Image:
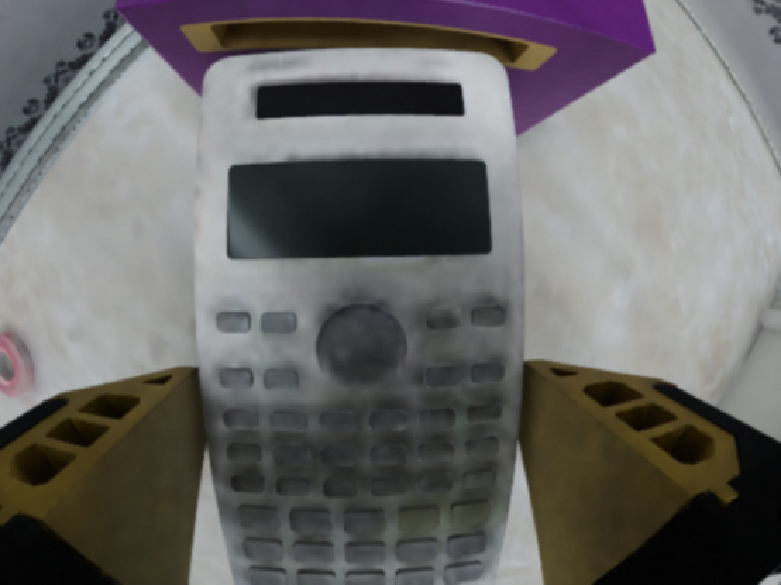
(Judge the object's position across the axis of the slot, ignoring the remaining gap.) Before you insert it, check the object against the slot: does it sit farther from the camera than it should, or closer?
Farther
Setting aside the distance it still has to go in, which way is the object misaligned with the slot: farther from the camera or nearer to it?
Farther
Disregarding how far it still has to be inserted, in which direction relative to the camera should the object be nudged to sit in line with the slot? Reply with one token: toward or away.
toward
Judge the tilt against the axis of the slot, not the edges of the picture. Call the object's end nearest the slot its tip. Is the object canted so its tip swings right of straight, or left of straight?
Left
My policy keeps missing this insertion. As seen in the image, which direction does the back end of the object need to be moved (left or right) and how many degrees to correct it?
Left, 3 degrees
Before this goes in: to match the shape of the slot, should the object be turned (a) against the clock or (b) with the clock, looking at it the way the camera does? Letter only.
b
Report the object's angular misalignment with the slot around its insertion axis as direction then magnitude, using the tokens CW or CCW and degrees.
CCW 2
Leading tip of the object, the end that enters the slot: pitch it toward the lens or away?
Toward the lens
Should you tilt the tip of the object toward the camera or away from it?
toward
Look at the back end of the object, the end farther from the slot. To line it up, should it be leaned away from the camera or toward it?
Away
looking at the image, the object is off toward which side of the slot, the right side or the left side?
the left side
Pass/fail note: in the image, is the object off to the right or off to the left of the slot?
Off to the left
